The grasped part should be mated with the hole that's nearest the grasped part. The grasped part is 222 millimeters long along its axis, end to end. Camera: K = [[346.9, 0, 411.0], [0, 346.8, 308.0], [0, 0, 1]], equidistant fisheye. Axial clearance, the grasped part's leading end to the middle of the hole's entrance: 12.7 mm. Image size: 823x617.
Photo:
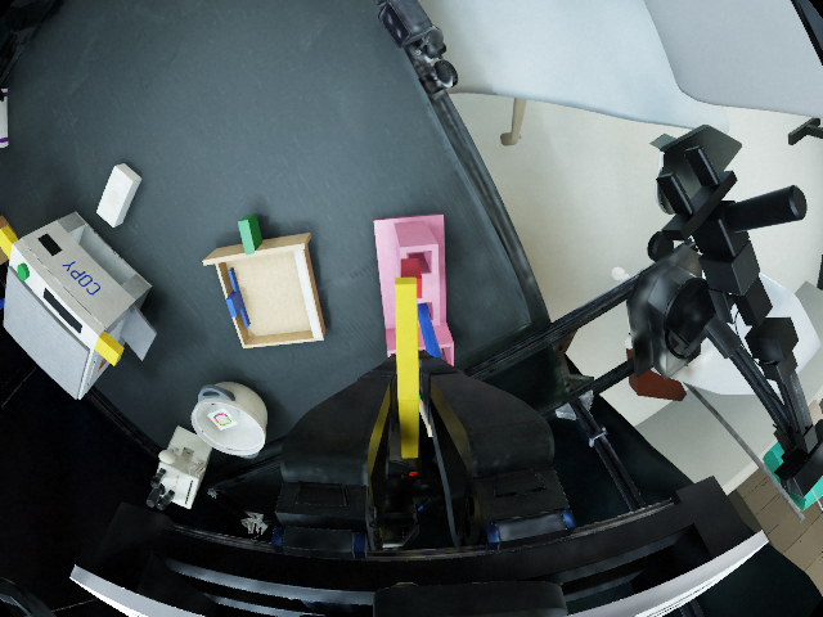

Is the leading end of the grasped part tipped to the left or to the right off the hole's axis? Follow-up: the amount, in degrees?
right, 2 degrees
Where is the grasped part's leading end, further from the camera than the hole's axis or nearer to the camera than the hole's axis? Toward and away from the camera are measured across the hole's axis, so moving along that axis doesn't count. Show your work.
Leading end at [409, 267], hole at [420, 263]
Gap along the axis ≈ 12.7 mm
Pushed straight in, it lands at [408, 261]
Its miss has a component of 5.4 px nearer to the camera
Scale that way ≈ 1.04 px/mm
Offset = 5.4 / 1.04 = 5.2 mm
Answer: nearer
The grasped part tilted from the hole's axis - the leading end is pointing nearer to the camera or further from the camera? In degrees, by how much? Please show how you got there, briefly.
Leading end at [409, 267]
50 mm back along its center line: [411, 284]
If it were straight, that would be at [416, 292]
The difference has a component of 8.8 px nearer to the camera
At about 1.24 px/mm, that's 8.8 / 1.24 = 7.1 mm
Its tail end leans asin(7.1 / 50) = 8° that way, so its leading end points further from the camera
Answer: further, 8 degrees
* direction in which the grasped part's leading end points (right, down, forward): [-0.03, -0.37, 0.93]
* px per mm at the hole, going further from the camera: 1.0
